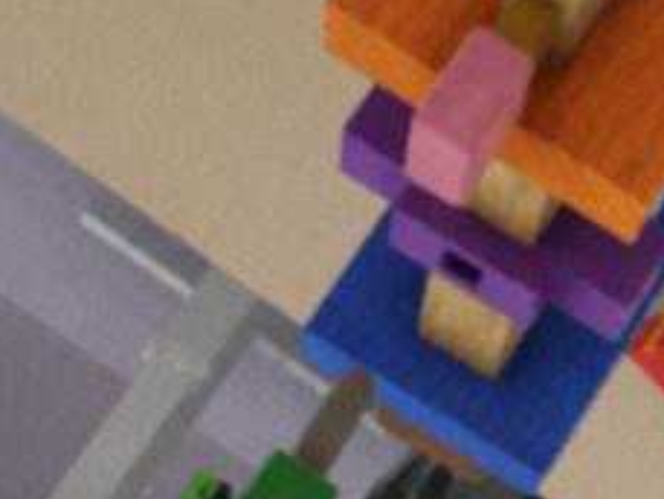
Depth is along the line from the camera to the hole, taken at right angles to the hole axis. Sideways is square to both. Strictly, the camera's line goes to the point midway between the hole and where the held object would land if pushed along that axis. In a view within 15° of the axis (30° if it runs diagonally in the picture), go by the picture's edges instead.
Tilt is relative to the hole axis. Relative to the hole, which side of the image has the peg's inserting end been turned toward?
Left
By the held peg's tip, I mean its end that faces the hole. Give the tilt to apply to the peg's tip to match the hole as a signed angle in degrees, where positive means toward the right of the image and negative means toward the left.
+2.5°
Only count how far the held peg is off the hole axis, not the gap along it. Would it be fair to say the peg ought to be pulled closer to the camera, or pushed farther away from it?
pulled
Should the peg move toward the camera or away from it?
toward
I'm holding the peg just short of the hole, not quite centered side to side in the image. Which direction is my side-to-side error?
Leftward.
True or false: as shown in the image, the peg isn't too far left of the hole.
False
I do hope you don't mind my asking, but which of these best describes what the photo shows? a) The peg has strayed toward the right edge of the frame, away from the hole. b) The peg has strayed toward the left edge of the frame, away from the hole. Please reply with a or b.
b
